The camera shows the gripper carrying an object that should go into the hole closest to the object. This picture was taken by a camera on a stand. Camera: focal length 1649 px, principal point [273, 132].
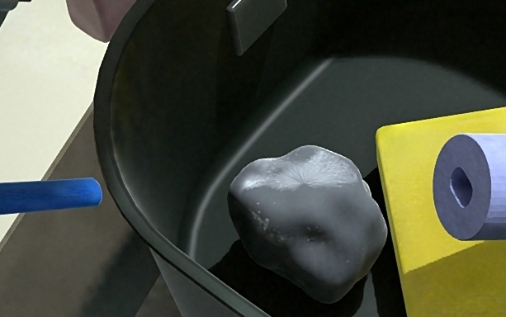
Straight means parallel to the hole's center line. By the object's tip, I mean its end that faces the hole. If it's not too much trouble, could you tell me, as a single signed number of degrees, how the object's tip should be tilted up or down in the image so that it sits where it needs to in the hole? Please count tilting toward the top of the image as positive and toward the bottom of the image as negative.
-3°
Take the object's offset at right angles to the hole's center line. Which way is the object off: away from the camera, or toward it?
toward
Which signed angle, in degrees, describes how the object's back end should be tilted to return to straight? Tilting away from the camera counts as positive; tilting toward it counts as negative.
-4°
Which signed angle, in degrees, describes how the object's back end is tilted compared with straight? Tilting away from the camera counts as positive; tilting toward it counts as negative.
+4°
